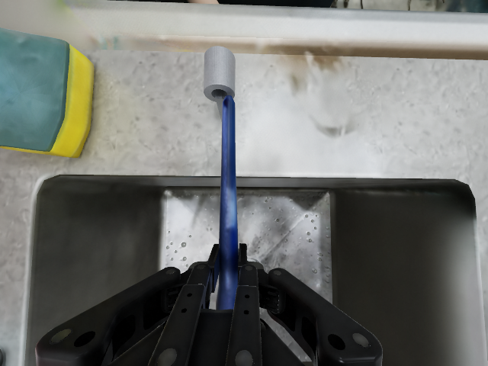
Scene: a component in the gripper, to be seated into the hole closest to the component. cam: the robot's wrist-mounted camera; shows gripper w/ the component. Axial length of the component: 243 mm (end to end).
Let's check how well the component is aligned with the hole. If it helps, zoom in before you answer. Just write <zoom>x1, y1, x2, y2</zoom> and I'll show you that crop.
<zoom>180, 60, 280, 160</zoom>
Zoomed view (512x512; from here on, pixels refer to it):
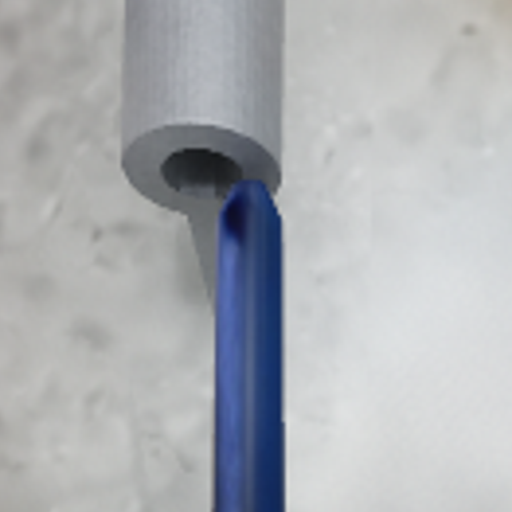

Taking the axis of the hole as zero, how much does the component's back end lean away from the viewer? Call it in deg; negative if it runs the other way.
13
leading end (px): (249, 186)
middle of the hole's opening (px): (202, 174)
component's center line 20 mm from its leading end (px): (249, 328)
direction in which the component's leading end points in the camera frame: [0.01, -0.99, -0.17]
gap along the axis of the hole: 0.17 cm
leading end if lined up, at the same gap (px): (202, 185)
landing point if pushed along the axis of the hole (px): (249, 175)
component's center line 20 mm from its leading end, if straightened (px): (248, 318)
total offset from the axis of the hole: 0.69 cm
